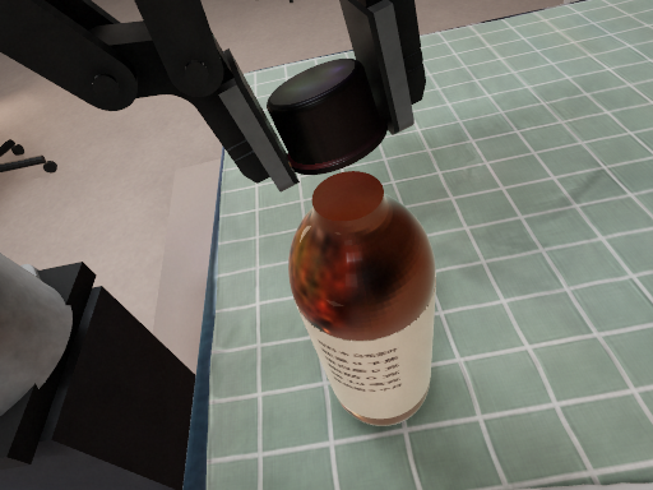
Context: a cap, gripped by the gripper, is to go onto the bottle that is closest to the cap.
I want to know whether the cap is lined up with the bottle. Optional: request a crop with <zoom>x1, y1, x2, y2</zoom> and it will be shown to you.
<zoom>210, 0, 450, 240</zoom>
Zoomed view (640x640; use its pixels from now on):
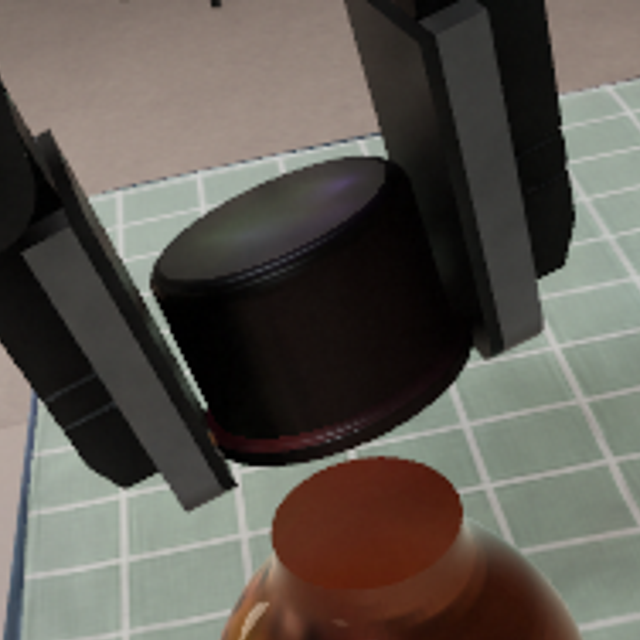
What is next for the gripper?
Tilt the cap's top 11° right and 9° closer to the camera, pivoting on its lower end. Then guide it straight on.
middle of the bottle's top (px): (365, 519)
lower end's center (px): (337, 384)
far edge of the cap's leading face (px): (331, 327)
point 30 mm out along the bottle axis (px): (330, 326)
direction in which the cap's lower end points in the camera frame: [0.36, 0.71, 0.61]
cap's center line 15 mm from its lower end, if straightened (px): (316, 270)
